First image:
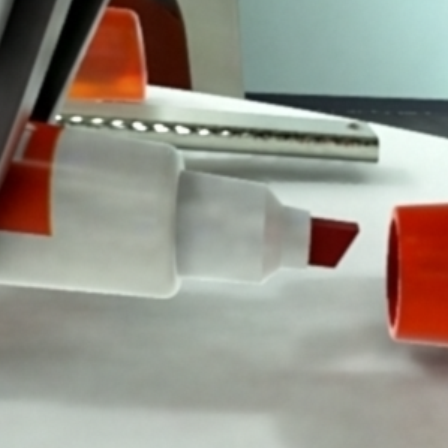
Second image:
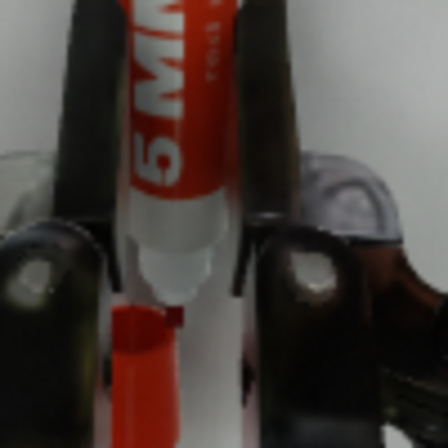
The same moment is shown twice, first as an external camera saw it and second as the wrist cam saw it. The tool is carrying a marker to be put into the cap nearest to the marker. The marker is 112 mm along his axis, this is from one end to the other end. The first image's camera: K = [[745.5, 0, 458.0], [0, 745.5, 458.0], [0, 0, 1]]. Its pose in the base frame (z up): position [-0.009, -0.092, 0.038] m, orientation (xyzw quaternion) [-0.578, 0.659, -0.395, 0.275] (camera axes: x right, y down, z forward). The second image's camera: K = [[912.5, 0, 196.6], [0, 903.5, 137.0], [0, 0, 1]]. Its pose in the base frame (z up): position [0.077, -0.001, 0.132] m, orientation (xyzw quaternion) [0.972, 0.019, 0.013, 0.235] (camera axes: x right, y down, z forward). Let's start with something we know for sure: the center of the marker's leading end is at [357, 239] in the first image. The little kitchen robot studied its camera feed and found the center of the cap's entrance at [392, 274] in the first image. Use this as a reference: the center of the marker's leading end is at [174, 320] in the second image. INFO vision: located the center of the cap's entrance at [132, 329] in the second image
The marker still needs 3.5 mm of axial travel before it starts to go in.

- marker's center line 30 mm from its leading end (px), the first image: [78, 203]
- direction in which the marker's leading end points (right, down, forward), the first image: [0.96, 0.05, 0.27]
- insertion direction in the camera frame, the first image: [0.98, -0.02, 0.20]
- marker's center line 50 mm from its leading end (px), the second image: [179, 56]
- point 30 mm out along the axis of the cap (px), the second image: [134, 178]
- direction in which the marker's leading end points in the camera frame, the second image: [-0.03, 0.84, 0.54]
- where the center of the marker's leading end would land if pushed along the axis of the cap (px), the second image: [173, 336]
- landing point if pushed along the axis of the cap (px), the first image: [387, 240]
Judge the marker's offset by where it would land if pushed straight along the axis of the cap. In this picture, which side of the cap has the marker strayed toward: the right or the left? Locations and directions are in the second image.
It has strayed toward the right.
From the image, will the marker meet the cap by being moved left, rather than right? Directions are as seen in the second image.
Yes
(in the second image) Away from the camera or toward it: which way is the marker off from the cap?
toward
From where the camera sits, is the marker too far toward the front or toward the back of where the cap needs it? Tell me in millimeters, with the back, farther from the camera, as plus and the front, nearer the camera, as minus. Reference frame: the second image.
-1.7 mm
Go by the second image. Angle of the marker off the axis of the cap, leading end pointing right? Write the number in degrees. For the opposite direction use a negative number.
1.0
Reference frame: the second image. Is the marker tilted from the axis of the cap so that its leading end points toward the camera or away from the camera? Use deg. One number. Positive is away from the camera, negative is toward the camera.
5.3
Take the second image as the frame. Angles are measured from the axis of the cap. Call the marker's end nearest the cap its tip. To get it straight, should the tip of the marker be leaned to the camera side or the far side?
Lean it 5.3° to the camera side.
